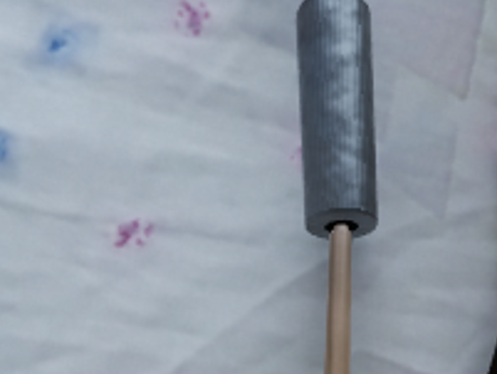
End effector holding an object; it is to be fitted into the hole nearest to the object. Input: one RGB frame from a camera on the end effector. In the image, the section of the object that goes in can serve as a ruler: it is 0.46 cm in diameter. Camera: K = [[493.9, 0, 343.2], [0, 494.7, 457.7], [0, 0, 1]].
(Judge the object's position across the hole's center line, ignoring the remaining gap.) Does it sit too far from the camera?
No.

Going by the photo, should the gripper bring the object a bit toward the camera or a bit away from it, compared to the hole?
A bit away from the camera, 4.0 mm.

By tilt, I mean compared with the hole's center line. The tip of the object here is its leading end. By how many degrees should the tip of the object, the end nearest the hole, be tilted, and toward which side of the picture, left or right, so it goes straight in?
4° to the left
